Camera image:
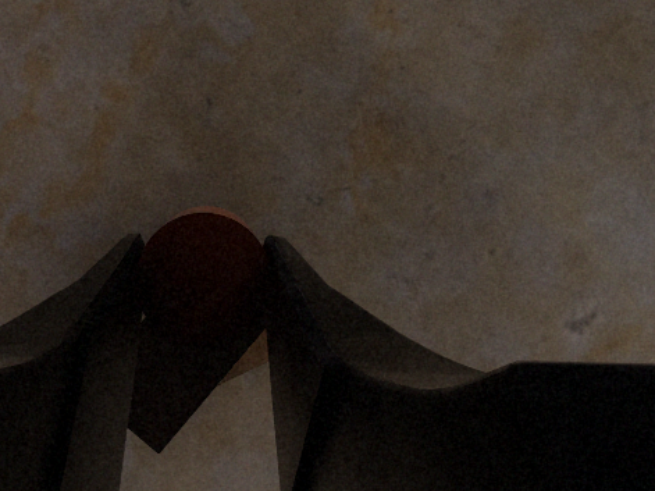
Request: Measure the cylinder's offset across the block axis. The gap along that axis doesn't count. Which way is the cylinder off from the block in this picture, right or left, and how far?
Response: Right, 8 mm
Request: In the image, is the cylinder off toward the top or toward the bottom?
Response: Top
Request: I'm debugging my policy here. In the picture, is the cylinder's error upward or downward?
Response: Upward
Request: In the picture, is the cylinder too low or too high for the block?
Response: It's too high in the picture.
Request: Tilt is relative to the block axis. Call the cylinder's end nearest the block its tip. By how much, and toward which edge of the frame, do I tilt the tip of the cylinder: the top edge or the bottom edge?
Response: 2.3° toward the top edge
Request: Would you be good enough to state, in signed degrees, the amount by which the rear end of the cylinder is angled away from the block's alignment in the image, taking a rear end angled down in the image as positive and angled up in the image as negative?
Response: -2.3°
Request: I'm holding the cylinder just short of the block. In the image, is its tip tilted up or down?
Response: Down
